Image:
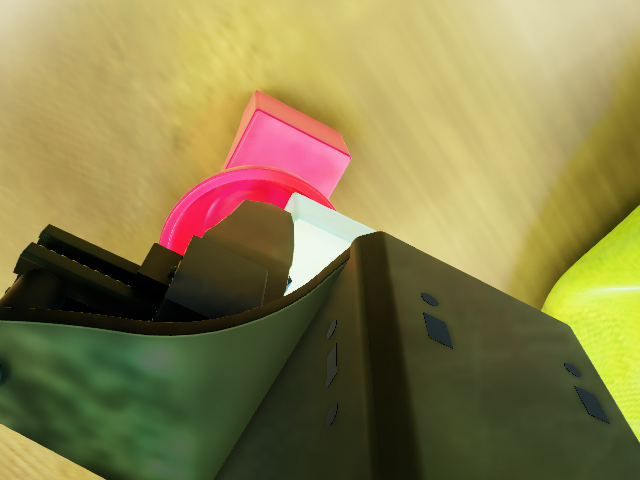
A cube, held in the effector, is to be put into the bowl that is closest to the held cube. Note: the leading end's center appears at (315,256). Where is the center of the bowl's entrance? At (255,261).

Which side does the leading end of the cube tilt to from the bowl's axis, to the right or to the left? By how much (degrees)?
Right, 1°
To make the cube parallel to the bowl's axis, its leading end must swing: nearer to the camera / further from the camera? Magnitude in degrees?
Nearer, 7°
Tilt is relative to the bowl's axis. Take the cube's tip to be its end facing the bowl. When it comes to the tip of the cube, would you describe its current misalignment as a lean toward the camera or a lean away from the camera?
Away
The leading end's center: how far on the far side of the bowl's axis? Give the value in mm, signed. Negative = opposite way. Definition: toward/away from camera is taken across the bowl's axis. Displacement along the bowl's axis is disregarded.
-4.4
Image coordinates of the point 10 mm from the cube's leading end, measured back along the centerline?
(317,270)
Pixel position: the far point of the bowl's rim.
(264,335)
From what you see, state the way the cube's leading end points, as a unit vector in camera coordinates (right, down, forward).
[-0.06, -0.28, 0.96]
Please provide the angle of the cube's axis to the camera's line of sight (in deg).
18°
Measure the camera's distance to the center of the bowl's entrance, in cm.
17.0 cm
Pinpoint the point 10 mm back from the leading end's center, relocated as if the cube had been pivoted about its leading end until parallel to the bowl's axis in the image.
(319,276)
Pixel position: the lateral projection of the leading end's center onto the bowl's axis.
(255,280)
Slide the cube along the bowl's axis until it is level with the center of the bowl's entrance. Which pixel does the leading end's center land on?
(311,239)
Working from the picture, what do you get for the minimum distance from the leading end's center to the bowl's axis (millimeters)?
15.0 mm
